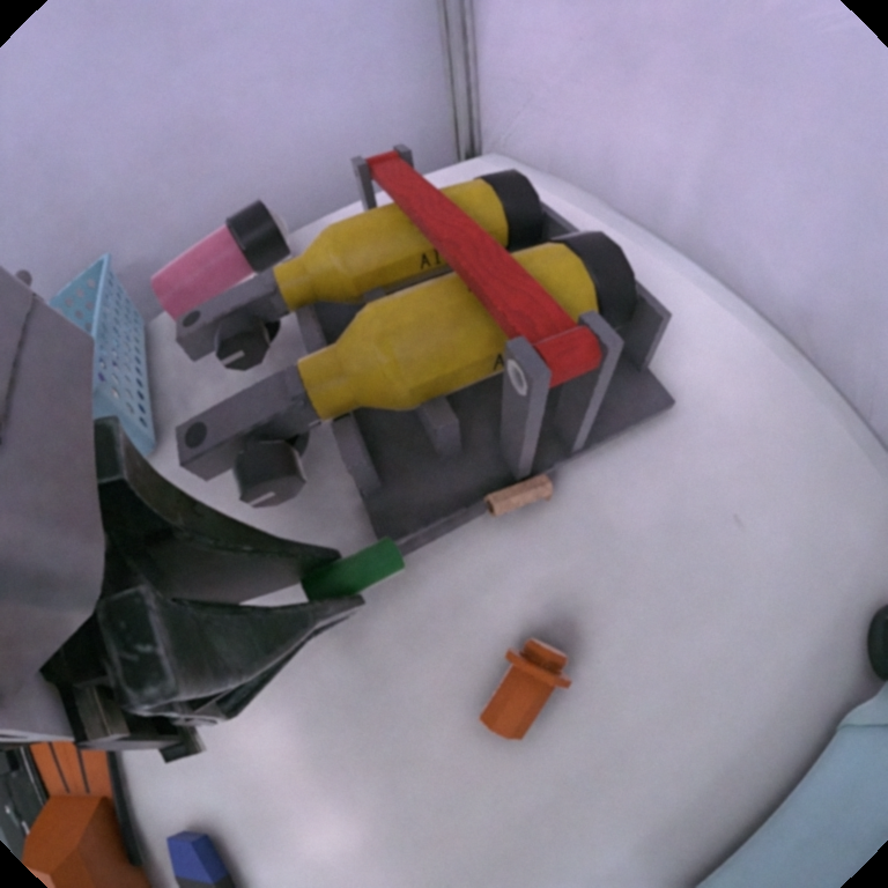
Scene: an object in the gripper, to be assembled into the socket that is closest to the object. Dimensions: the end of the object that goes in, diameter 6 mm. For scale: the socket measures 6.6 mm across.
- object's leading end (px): [488, 504]
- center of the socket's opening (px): [490, 506]
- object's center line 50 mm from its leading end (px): [396, 553]
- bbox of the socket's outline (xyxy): [486, 500, 493, 513]
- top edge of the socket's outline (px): [487, 500]
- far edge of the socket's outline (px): [487, 507]
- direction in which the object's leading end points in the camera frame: [0.85, -0.38, 0.37]
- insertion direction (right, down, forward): [0.91, -0.27, 0.32]
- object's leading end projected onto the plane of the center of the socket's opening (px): [490, 503]
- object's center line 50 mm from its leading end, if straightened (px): [389, 539]
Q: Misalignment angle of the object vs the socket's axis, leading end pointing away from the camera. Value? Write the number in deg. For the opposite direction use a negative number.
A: 2
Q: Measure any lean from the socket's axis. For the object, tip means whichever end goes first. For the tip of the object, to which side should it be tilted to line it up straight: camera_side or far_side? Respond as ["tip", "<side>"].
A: ["tip", "camera_side"]
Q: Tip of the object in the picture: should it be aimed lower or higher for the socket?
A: lower
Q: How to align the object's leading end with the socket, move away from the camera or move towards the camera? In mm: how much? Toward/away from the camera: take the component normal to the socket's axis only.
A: away, 2 mm
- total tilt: 8°
